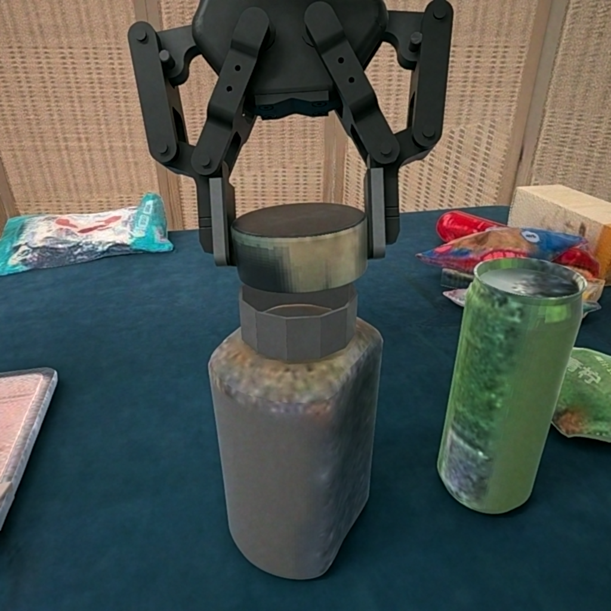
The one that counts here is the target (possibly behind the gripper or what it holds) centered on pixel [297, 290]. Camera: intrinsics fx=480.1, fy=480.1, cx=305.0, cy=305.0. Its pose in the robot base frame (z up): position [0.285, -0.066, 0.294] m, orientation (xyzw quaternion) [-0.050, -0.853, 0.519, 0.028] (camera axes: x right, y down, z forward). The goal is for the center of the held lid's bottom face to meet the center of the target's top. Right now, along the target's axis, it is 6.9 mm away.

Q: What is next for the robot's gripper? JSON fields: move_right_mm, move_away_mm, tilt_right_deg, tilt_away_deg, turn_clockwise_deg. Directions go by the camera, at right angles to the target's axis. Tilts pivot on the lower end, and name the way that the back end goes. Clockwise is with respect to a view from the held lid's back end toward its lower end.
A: {"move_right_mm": -2.4, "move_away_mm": -9.8, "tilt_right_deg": 4, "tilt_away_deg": -3, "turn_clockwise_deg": 0}

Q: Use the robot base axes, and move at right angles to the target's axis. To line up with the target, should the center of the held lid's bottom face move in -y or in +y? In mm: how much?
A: +y, 9.5 mm

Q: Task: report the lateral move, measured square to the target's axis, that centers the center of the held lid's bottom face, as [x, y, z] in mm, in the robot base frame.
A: [3.4, 9.5, 0.0]

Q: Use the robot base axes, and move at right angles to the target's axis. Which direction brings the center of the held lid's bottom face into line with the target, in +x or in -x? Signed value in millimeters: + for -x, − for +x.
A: -3.4

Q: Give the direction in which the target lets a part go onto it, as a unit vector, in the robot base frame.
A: [0.00, 0.00, -1.00]

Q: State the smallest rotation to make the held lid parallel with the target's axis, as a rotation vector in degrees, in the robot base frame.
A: [-3, -3, 0]
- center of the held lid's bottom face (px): (302, 268)
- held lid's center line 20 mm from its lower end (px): (299, 226)
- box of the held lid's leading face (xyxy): [238, 247, 367, 293]
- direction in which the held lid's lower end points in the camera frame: [0.07, 0.91, 0.42]
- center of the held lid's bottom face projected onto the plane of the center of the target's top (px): (302, 281)
